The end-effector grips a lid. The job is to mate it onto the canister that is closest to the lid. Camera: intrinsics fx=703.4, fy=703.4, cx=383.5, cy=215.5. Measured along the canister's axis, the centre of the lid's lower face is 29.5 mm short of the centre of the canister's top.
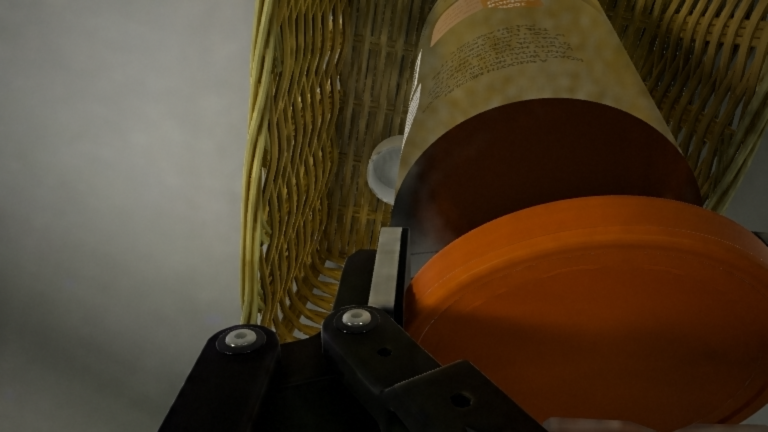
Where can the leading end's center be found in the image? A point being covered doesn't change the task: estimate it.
(582, 333)
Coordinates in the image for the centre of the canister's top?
(541, 239)
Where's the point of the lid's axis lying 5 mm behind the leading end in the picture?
(586, 353)
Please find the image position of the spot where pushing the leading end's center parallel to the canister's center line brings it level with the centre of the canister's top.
(565, 249)
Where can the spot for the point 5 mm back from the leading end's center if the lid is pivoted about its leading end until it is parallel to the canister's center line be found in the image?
(585, 350)
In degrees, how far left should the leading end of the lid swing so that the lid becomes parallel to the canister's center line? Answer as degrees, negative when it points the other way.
0
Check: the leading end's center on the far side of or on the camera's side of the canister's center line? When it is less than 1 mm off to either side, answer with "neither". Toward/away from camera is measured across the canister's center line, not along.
far side
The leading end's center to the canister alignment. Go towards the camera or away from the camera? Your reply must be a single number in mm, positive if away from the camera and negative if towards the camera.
-4
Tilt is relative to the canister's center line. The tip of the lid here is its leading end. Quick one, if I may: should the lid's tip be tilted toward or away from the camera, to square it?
Away
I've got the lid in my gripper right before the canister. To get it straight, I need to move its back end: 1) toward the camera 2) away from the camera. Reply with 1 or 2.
1
